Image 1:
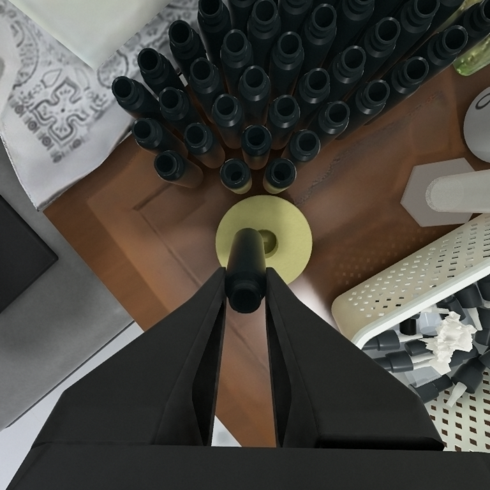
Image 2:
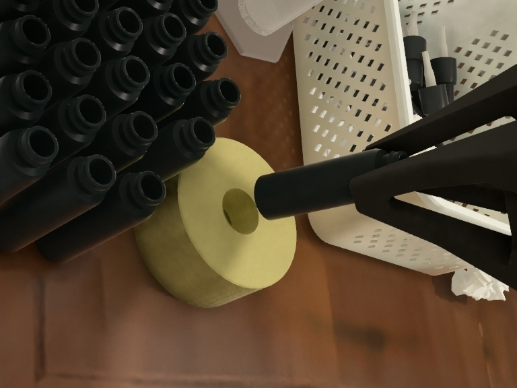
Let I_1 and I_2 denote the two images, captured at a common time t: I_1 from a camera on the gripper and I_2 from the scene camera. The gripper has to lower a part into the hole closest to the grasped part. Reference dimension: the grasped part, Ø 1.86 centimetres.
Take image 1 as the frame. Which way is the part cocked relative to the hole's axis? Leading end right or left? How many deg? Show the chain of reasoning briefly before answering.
Leading end at x=247, y=242
50 mm back along its center line: x=245, y=283
If it were straight, that would be at x=244, y=258
The difference has a component of 1.4 px right
At about 2.35 px/mm, that's 1.4 / 2.35 = 0.6 mm
Its back end leans asin(0.6 / 50) = 1° that way, so its leading end points left
=> 1 degree left
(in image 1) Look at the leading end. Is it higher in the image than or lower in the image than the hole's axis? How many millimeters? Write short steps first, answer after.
Leading end at x=247, y=242, hole at x=263, y=244
Gap along the axis ≈ 25.9 mm
Pushed straight in, it lands at x=249, y=237
Its miss has a component of 7.1 px toward the top of the picture
Scale that way ≈ 1.4 px/mm
Offset = 7.1 / 1.4 = 5.1 mm
=> 5.1 mm higher
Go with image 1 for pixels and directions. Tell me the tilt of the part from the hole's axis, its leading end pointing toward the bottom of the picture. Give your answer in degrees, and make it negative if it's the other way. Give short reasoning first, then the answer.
Leading end at x=247, y=242
50 mm back along its center line: x=245, y=283
If it were straight, that would be at x=244, y=258
The difference has a component of 25.1 px toward the bottom of the picture
At about 2.29 px/mm, that's 25.1 / 2.29 = 11.0 mm
Its back end leans asin(11.0 / 50) = 13° that way, so its leading end points toward the top of the picture
=> -13
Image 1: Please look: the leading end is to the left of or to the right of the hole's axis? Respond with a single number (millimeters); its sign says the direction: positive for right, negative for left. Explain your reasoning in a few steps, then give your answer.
Leading end at x=247, y=242, hole at x=263, y=244
Gap along the axis ≈ 25.9 mm
Pushed straight in, it lands at x=249, y=237
Its miss has a component of 14.5 px left
Scale that way ≈ 1.41 px/mm
Offset = 14.5 / 1.41 = 10.3 mm
=> -10.3
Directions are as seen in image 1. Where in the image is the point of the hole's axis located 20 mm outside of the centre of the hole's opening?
x=264, y=248
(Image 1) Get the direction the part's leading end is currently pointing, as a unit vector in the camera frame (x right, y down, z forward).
[0.03, -0.36, 0.93]
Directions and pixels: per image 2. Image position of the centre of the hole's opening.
x=240, y=211
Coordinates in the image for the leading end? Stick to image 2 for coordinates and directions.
x=266, y=198
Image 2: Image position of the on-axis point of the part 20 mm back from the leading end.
x=307, y=189
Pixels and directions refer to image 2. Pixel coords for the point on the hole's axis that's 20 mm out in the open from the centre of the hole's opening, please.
x=272, y=195
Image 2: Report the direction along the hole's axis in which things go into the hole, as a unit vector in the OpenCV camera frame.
[-0.68, 0.34, 0.65]
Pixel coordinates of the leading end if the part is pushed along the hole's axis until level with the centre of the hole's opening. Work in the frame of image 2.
x=224, y=218
